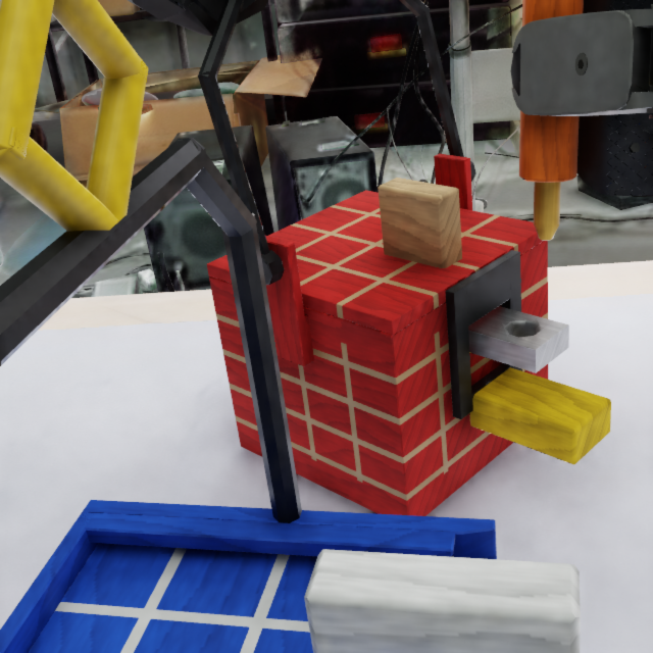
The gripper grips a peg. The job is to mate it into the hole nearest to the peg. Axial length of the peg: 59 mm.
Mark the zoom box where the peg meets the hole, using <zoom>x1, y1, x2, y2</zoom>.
<zoom>353, 80, 653, 380</zoom>
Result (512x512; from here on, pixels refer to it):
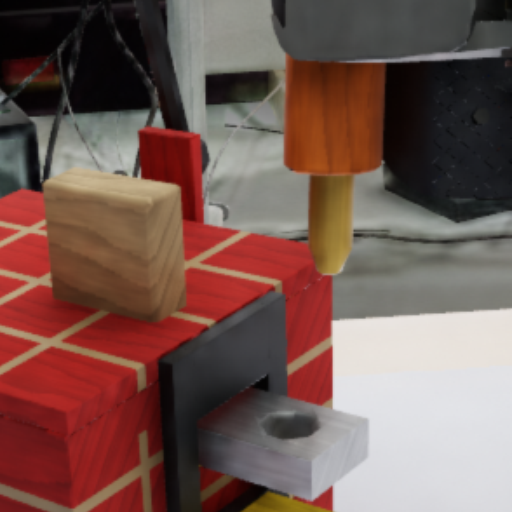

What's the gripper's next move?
Swing the peg's back end 2 degrees left and 13 degrees to the near side, pivoting on its leading end. Shift the peg 6 mm left and 5 mm to the near side. Then guide it straight in.

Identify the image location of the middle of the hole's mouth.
(289, 424)

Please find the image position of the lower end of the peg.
(329, 273)

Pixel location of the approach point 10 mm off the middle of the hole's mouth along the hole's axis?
(288, 365)

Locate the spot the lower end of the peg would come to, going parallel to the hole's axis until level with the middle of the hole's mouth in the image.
(330, 409)

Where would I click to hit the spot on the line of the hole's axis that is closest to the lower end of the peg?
(286, 287)
